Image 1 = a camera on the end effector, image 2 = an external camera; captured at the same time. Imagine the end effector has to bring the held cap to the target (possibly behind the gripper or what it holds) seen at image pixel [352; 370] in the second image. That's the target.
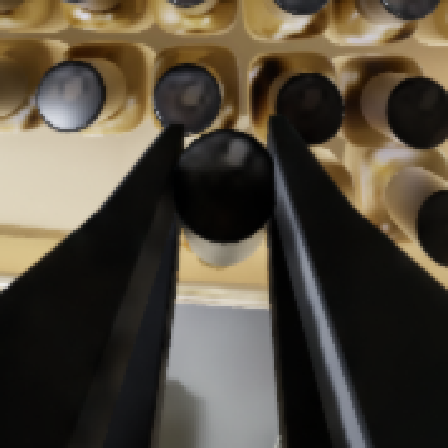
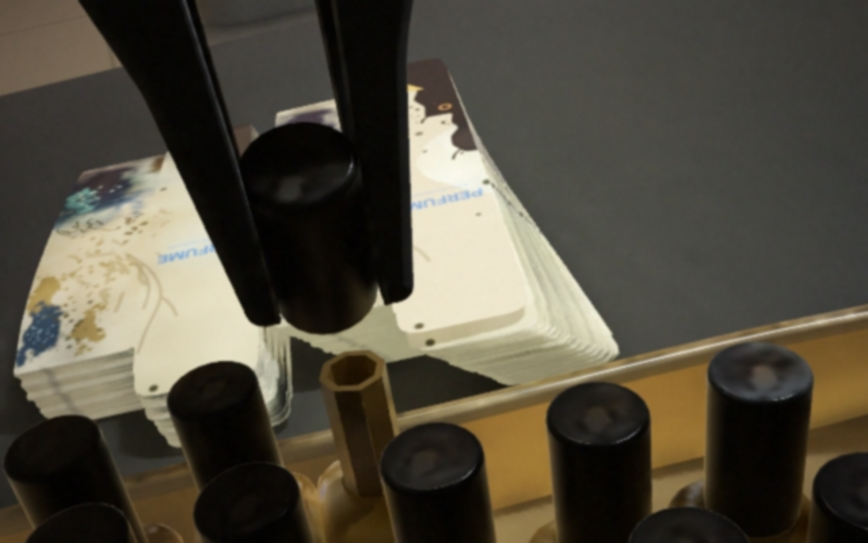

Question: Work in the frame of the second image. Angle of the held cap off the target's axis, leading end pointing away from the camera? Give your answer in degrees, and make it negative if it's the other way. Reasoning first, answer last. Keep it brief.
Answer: If it were straight, the held cap would be seen about 58° from end-on
It's seen about 36° from end-on
Its back end leans 58 - 36 = 22° towards the camera, so its leading end points away from the camera
So: 22
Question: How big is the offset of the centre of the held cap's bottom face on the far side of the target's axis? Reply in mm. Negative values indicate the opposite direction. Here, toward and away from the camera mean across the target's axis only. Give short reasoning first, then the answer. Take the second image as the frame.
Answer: The second image: leading end at (327, 293), target at (352, 370)
The first image: leading end at (224, 217), target at (218, 240)
Let g be the gap along the axis, d the offset away from the second image's camera, and s the offset to the right in the second image
s ≈ -1.1 mm
In the second image it looks 12.1 mm out along the axis: 0.8 g + 0.6 d = 12.1
In the first image it looks -3.8 mm out along the axis: 0.26 g + 0.97 d + 0.03 s = -3.8
Solving: g = 22.6 mm, d = -9.9 mm
So: -9.9
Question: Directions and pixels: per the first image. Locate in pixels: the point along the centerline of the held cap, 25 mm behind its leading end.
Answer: (225, 188)
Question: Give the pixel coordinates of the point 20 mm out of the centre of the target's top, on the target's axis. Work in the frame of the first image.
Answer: (216, 272)
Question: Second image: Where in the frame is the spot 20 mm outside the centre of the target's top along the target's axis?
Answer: (330, 274)
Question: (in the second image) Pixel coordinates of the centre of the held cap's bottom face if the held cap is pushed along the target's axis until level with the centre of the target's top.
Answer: (353, 406)
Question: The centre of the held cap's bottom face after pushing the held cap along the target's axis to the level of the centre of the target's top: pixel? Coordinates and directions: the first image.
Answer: (225, 190)
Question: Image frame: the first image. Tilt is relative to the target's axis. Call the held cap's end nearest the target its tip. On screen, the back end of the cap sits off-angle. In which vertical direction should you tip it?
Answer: Down
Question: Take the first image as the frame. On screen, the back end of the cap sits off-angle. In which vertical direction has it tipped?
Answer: Up
